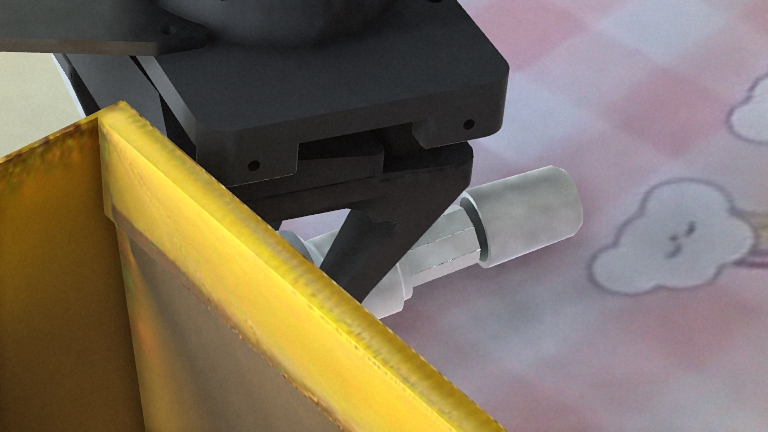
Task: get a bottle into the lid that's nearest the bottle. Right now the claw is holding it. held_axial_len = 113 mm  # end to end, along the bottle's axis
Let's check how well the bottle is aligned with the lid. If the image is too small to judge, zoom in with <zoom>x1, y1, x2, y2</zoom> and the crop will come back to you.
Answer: <zoom>380, 150, 520, 290</zoom>
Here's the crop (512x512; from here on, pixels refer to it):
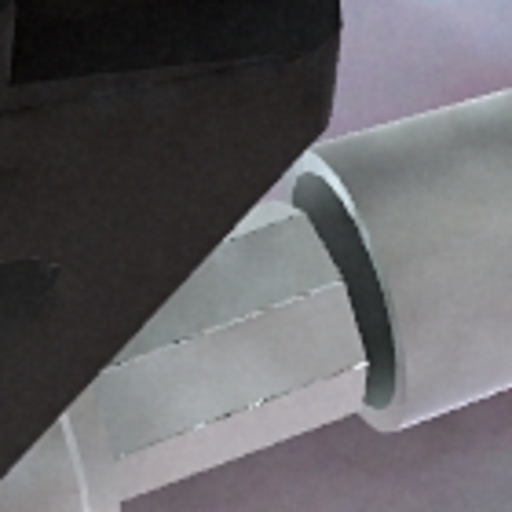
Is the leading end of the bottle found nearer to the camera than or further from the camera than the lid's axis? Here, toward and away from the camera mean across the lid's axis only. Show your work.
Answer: Leading end at (318, 304), lid at (343, 290)
Gap along the axis ≈ 2.9 mm
Pushed straight in, it lands at (361, 290)
Its miss has a component of 16.6 px nearer to the camera
Scale that way ≈ 4.77 px/mm
Offset = 16.6 / 4.77 = 3.5 mm
Answer: nearer
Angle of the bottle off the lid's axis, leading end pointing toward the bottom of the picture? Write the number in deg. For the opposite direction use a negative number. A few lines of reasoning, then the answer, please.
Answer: Leading end at (318, 304)
10 mm back along its center line: (170, 359)
If it were straight, that would be at (168, 353)
The difference has a component of 5.9 px toward the bottom of the picture
At about 16.46 px/mm, that's 5.9 / 16.46 = 0.4 mm
Its back end leans asin(0.4 / 10) = 2° that way, so its leading end points toward the top of the picture
Answer: -2
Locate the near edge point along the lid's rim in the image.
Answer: (379, 279)
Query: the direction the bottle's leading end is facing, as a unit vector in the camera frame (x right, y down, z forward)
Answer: [0.91, -0.33, 0.26]
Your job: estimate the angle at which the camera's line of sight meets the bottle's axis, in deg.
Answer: 73
